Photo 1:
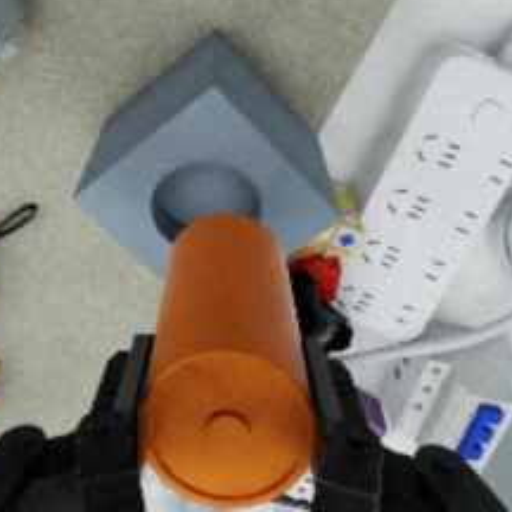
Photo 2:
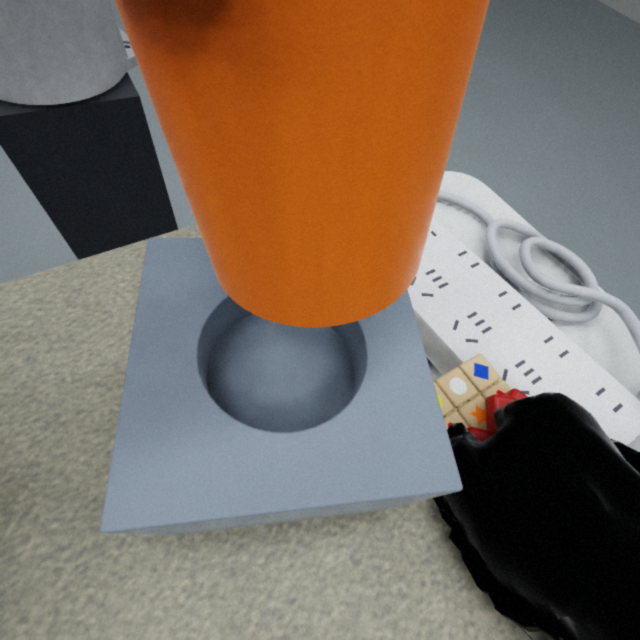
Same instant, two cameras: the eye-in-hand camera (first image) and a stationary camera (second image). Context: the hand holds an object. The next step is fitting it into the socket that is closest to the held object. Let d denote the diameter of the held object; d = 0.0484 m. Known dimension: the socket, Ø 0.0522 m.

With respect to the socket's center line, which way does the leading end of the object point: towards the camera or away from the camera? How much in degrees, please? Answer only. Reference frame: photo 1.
Away, 10 degrees
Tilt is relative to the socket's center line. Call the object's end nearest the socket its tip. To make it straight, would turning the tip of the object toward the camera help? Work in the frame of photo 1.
Yes
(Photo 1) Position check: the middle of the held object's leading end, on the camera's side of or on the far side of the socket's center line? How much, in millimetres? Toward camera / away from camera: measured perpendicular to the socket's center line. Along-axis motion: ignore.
0 mm
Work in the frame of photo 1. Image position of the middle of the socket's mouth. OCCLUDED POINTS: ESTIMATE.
[206, 209]
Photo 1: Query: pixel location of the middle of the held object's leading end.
[226, 267]
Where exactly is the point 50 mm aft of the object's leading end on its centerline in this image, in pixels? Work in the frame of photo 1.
[226, 353]
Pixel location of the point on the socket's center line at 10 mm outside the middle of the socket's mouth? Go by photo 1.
[205, 223]
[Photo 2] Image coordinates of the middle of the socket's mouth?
[284, 346]
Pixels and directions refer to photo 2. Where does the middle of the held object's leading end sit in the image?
[316, 246]
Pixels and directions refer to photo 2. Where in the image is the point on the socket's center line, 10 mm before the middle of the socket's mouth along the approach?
[286, 331]
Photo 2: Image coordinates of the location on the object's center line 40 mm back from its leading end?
[306, 43]
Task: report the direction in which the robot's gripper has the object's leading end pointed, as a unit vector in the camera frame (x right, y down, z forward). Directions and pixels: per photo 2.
[0.03, 0.60, 0.80]
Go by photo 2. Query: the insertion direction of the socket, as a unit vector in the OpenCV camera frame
[-0.12, 0.51, 0.85]
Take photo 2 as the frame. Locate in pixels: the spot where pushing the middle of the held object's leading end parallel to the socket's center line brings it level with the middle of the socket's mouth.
[303, 325]
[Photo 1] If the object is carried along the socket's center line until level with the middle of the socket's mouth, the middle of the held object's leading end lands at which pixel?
[226, 210]
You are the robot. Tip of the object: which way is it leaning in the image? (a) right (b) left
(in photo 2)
a
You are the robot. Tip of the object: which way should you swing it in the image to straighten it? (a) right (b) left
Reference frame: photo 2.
b
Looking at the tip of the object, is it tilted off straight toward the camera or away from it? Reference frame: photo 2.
Toward
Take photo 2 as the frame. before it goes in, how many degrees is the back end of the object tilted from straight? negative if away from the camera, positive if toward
-5°
